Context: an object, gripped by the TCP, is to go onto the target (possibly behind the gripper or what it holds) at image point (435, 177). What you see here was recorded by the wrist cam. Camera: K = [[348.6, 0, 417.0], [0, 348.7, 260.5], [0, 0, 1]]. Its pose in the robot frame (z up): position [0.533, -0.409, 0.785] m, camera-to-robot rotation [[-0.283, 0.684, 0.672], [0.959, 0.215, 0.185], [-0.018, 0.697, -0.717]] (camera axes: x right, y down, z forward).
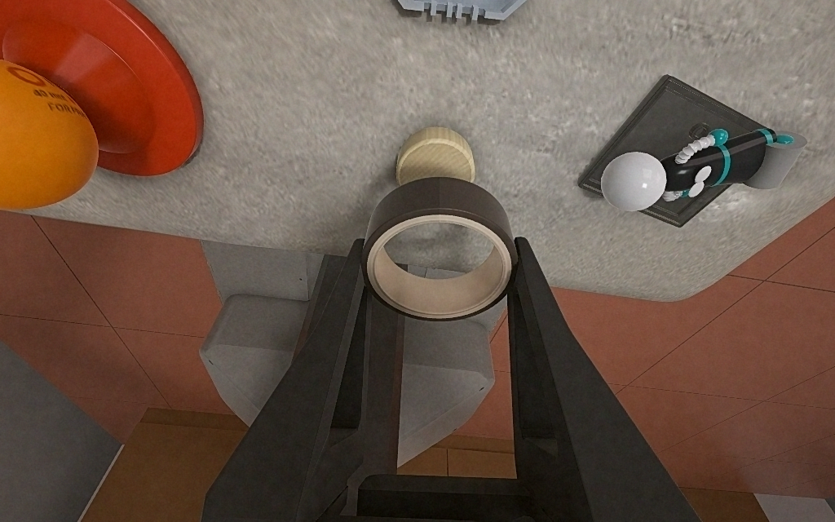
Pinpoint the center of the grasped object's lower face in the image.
[438, 239]

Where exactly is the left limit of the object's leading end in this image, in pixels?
[368, 241]

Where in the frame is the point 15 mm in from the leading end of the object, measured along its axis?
[438, 269]

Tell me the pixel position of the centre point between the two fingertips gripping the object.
[438, 244]

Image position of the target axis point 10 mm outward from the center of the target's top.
[436, 190]

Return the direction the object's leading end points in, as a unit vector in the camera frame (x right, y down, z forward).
[0.04, -0.68, 0.73]

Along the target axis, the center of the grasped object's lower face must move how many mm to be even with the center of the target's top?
34 mm

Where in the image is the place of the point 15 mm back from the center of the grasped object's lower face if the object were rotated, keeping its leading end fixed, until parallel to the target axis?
[439, 270]

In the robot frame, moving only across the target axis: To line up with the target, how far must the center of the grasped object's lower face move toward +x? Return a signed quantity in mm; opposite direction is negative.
-4

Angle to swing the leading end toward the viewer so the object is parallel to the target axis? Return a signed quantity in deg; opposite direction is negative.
2

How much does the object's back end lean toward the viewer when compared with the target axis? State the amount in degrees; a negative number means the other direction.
2

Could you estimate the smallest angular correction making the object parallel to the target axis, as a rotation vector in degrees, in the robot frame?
[-2, 1, 0]

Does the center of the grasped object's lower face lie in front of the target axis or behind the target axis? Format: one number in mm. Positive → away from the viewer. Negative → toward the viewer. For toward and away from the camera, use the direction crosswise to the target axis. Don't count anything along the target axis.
4

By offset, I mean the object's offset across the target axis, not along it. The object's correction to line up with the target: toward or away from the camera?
Toward

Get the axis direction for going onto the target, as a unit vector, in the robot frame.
[0.00, 0.00, -1.00]

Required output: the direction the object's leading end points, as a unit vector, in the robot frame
[0.02, 0.03, -1.00]

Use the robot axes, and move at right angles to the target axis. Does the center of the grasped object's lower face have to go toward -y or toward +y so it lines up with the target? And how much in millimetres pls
-y, 2 mm

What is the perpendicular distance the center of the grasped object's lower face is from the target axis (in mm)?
4 mm
